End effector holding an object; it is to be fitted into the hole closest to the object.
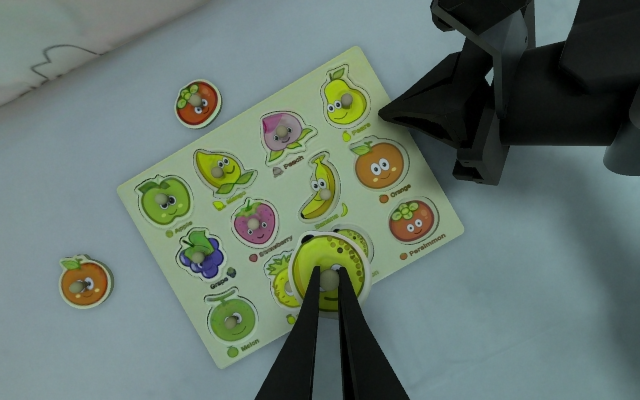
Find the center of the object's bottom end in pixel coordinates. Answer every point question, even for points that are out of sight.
(329, 273)
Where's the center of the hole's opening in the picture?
(349, 250)
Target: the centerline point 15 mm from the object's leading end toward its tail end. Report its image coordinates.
(330, 280)
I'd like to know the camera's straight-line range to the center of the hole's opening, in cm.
23.2 cm
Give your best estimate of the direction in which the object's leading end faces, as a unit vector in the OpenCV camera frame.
[0.02, 0.07, 1.00]
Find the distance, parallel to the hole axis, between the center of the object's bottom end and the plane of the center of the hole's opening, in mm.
Hard to tell from nearly end-on: roughly 83 to 107 mm. A side view would settle it.
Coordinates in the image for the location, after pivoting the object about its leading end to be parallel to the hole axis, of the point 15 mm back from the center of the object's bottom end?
(329, 283)
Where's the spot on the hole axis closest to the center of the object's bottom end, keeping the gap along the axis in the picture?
(366, 286)
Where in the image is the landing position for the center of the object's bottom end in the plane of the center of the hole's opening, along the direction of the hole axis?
(327, 242)
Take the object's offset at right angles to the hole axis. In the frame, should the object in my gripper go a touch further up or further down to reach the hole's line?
down
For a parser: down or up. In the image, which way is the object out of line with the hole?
up
